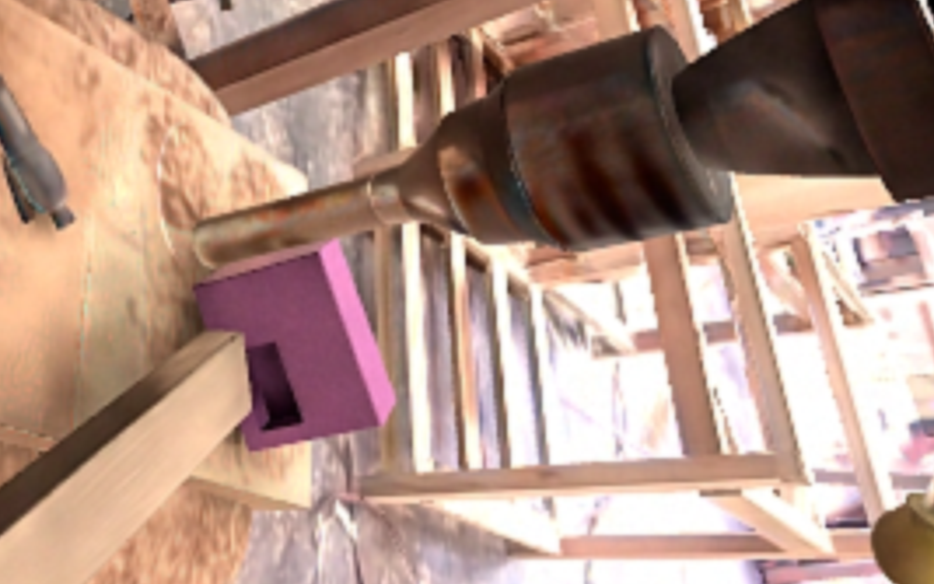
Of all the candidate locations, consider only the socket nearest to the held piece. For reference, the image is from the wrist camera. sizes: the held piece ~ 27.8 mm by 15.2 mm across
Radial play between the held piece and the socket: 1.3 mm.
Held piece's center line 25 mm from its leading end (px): (199, 395)
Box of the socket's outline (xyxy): [232, 341, 303, 432]
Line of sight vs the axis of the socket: 28°
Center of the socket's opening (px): (267, 387)
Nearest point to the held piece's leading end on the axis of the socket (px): (250, 406)
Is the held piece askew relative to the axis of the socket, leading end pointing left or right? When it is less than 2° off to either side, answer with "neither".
neither
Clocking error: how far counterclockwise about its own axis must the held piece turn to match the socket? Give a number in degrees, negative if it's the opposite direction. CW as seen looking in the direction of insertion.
13
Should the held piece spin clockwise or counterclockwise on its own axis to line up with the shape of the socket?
Counterclockwise
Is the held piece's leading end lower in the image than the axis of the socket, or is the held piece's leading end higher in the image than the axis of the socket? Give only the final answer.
Higher
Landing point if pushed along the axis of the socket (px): (246, 352)
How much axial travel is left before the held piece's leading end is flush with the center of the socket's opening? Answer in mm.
Hard to tell from this far: probably 6 to 45 mm. A closer look would settle it.
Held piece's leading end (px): (228, 369)
